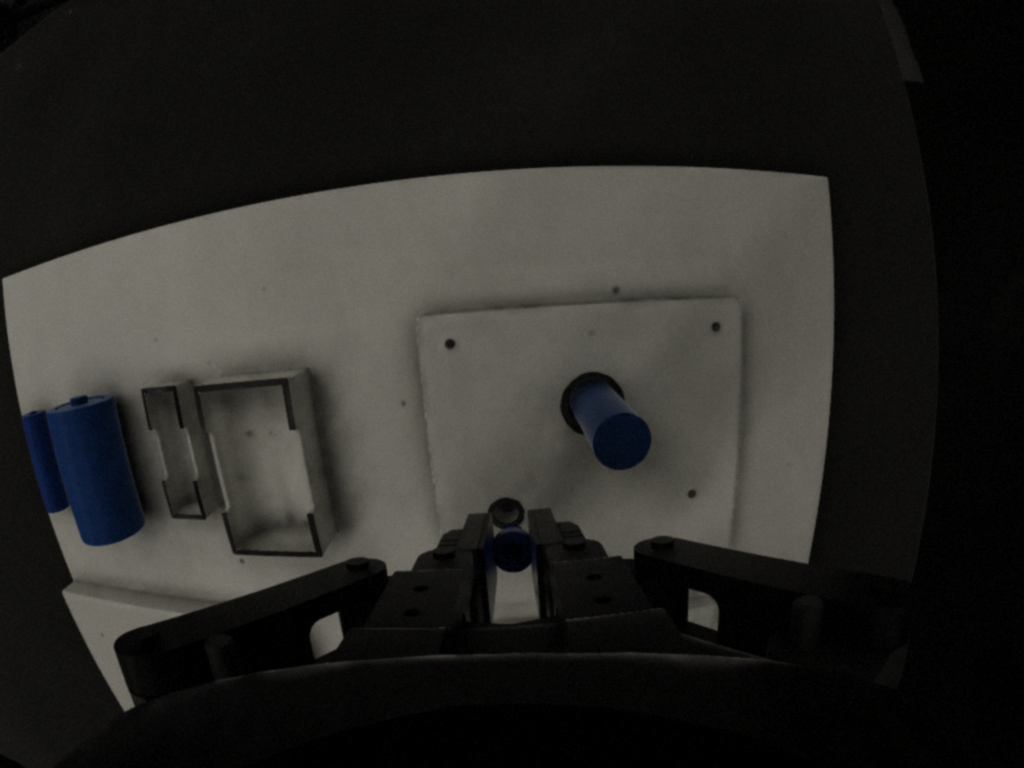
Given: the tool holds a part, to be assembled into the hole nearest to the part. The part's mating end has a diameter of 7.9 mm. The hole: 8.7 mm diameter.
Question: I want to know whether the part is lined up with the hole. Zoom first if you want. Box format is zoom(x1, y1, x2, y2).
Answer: zoom(450, 480, 570, 600)
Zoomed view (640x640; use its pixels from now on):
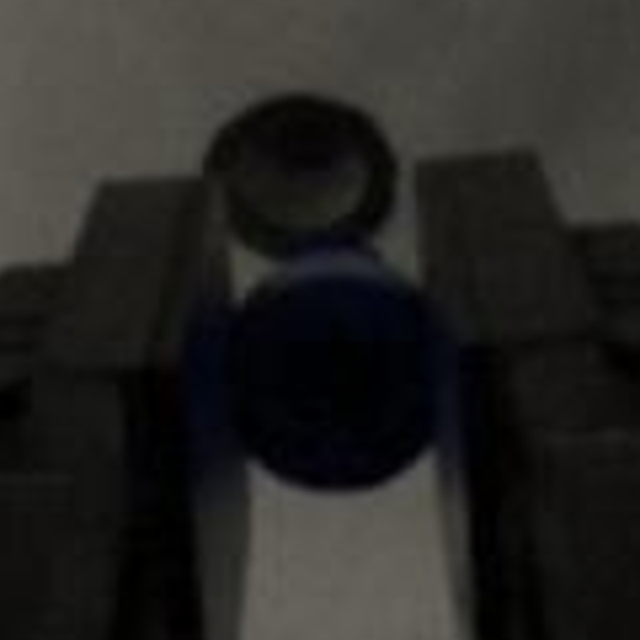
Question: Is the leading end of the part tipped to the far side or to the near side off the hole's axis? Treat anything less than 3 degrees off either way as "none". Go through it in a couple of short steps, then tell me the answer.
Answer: If it were straight, the part would be seen about 29° from end-on
It's seen about 10° from end-on
Its tail end leans 29 - 10 = 19° to the near side, so its leading end points to the far side
Answer: Far side
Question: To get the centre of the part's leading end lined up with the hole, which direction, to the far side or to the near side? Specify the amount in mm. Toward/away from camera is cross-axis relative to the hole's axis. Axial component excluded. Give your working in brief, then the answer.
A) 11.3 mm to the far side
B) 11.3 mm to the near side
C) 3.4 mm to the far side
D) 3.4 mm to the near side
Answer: Leading end at [334, 293], hole at [301, 179]
Gap along the axis ≈ 9.8 mm
Pushed straight in, it lands at [331, 224]
Its miss has a component of 45.2 px to the far side
Scale that way ≈ 13.2 px/mm
Offset = 45.2 / 13.2 = 3.4 mm
Answer: D
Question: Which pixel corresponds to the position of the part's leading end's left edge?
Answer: [271, 295]
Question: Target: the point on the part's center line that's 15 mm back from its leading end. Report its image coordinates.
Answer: [335, 339]
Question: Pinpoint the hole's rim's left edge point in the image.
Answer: [234, 181]
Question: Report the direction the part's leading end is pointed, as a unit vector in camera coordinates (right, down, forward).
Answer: [0.00, 0.12, 0.99]
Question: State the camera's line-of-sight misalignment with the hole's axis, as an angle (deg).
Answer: 26
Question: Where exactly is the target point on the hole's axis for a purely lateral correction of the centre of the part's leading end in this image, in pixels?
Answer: [303, 247]
